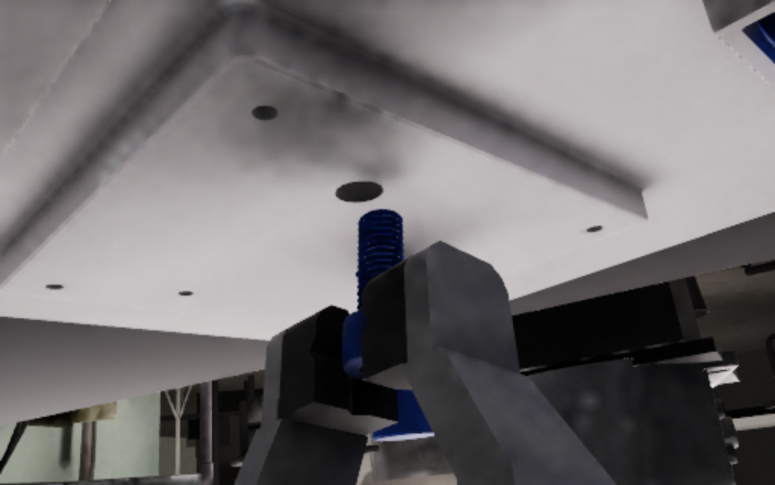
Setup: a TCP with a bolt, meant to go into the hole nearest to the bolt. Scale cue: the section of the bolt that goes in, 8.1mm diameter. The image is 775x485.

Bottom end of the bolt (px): [380, 220]
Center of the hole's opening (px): [359, 192]
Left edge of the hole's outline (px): [335, 194]
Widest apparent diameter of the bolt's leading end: 45 px
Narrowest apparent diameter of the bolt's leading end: 25 px
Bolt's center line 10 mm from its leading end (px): [381, 268]
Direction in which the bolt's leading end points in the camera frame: [-0.01, -0.85, 0.52]
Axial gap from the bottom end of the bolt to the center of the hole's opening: 6.7 mm
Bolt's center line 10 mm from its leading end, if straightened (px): [385, 272]
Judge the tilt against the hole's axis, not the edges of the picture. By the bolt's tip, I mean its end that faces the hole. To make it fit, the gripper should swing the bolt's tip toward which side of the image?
Left
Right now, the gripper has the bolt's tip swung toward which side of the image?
Right
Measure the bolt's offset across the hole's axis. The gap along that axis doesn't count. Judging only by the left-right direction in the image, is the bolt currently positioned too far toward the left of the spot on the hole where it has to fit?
No
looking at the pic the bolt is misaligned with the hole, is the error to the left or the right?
to the right
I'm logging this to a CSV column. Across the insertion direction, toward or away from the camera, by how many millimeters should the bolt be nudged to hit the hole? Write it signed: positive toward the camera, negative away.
-1.8
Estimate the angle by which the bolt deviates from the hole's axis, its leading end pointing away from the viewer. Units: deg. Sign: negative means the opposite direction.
11
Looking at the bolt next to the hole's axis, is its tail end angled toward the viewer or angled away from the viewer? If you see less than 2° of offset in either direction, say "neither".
Toward
